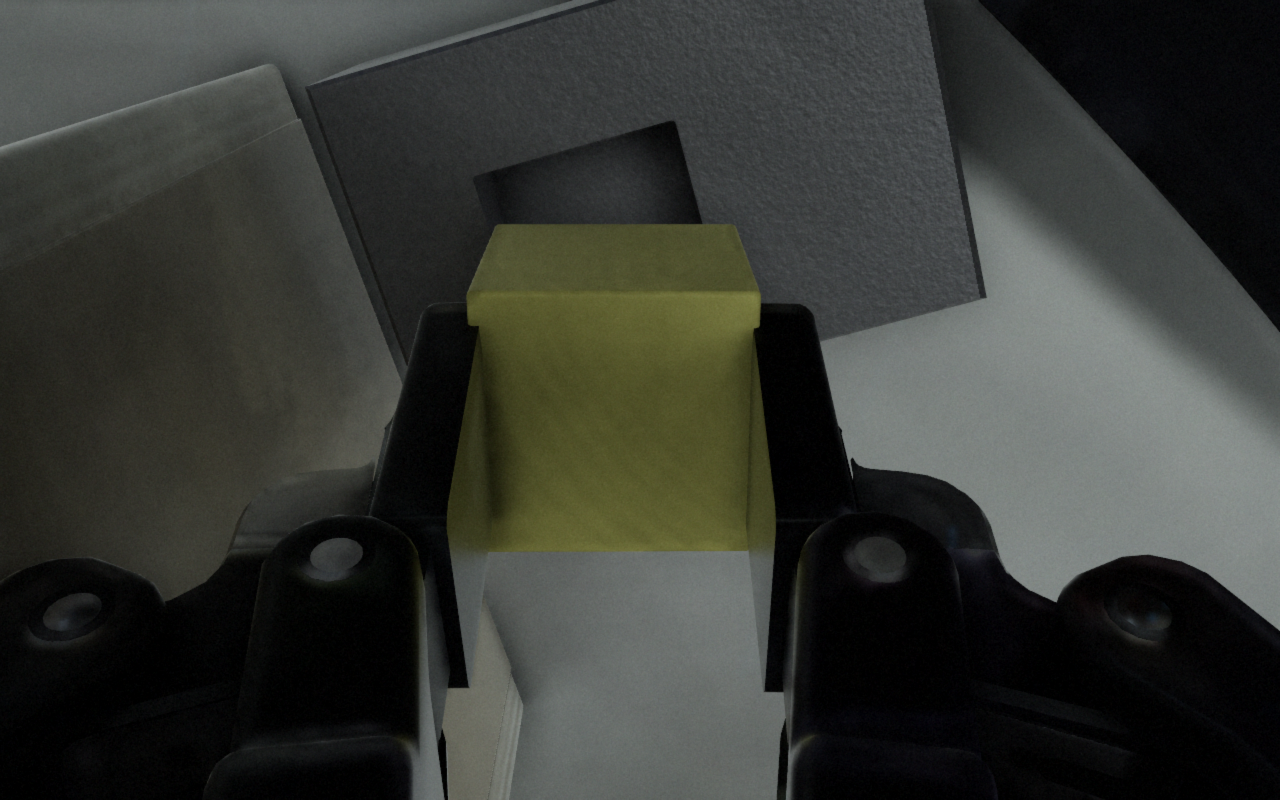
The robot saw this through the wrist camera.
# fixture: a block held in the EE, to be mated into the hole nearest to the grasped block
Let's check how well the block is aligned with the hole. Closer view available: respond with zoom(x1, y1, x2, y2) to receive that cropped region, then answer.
zoom(310, 140, 860, 690)
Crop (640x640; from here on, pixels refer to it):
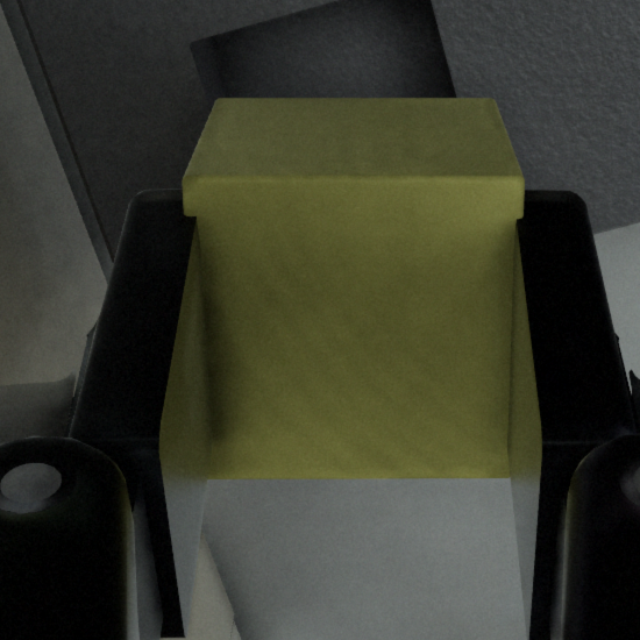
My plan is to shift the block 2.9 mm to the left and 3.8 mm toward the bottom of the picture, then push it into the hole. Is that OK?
No. That move goes the wrong way. Roll the block 16° anticlockwise, as seen from its back end. Shift the block 2.9 mm to the left and 3.8 mm toward the top of the picture. Then guide it straight in.
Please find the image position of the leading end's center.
[356, 229]
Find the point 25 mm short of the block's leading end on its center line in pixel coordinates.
[354, 315]
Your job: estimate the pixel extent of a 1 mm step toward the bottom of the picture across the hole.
7.5
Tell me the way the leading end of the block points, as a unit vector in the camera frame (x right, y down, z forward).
[-0.01, -0.37, 0.93]
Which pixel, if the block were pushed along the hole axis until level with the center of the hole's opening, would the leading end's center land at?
[362, 154]
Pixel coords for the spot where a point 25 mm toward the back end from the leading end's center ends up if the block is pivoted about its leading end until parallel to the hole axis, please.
[351, 309]
